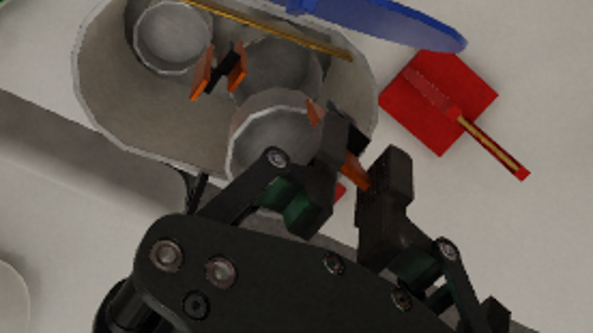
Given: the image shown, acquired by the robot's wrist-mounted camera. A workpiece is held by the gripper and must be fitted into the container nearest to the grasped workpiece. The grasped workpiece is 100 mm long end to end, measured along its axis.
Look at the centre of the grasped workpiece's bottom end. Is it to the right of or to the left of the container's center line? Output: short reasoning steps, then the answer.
Leading end at (279, 137), container at (275, 81)
Gap along the axis ≈ 83.5 mm
Pushed straight in, it lands at (267, 82)
Its miss has a component of 8.5 px left
Scale that way ≈ 1.64 px/mm
Offset = 8.5 / 1.64 = 5.2 mm
Answer: left

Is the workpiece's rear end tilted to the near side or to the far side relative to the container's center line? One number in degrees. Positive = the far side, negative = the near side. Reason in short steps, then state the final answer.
Leading end at (279, 137)
50 mm back along its center line: (286, 175)
If it were straight, that would be at (290, 190)
The difference has a component of 15.7 px to the near side
At about 2.45 px/mm, that's 15.7 / 2.45 = 6.4 mm
Its rear end leans asin(6.4 / 50) = 7° that way, so its leading end points to the far side
Answer: -7
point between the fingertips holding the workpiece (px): (353, 154)
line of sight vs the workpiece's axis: 16°
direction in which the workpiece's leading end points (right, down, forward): [-0.08, -0.08, 0.99]
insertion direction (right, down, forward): [-0.11, -0.20, 0.97]
